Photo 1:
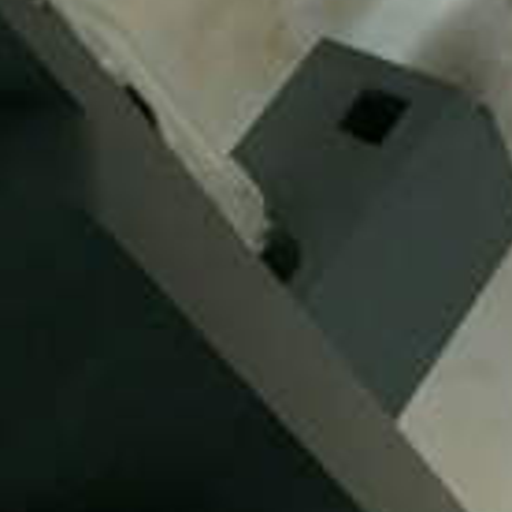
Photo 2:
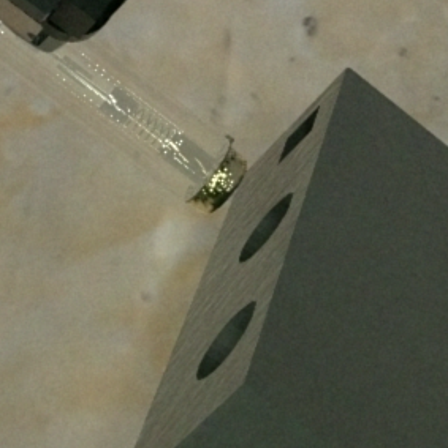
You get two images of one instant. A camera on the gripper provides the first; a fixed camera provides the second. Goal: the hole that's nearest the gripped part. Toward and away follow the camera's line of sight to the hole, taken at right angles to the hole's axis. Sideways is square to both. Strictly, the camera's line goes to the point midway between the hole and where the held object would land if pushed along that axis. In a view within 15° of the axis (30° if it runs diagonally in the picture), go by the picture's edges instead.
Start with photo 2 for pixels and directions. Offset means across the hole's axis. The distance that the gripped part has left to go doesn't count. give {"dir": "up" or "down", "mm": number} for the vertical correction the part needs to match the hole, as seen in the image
{"dir": "down", "mm": 1.4}
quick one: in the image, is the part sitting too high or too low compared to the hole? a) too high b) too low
a
